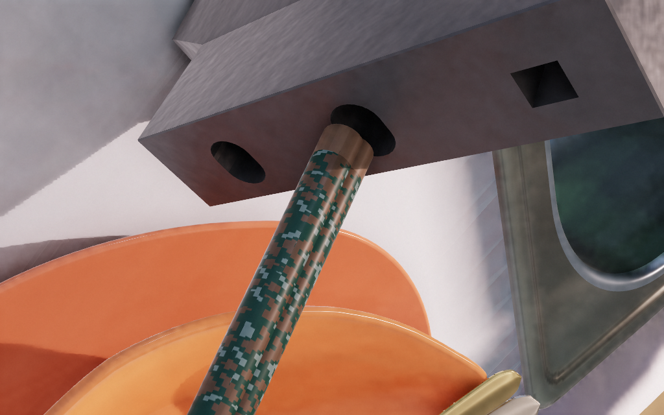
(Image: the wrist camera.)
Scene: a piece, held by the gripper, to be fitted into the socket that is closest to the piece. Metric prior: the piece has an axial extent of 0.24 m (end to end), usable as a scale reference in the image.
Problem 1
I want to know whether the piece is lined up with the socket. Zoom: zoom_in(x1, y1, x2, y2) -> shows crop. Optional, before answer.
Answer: zoom_in(180, 20, 520, 360)
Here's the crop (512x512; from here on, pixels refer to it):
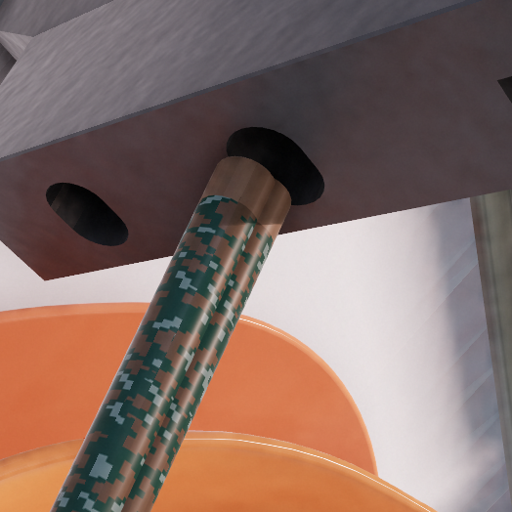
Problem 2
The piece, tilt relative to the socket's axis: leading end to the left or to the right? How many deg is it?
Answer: 0.1 degrees right
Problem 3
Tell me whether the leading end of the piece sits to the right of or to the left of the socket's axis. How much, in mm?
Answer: 2 mm left
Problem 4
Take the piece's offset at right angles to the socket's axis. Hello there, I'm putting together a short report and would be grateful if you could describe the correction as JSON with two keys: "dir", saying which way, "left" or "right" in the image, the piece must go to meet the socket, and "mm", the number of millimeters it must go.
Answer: {"dir": "right", "mm": 2}
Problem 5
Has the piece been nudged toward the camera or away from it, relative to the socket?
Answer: Away from it
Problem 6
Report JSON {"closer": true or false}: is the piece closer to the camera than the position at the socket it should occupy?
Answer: {"closer": false}
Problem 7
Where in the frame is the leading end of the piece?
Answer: (255, 183)
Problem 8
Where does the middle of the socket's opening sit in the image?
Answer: (275, 167)
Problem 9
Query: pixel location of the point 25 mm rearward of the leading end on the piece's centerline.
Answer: (193, 314)
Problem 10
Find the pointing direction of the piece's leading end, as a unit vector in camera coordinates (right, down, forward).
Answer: [0.36, -0.78, 0.51]
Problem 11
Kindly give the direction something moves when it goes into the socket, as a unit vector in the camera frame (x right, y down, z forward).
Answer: [0.36, -0.78, 0.52]
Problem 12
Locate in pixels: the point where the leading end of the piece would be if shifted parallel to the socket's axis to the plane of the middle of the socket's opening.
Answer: (258, 175)
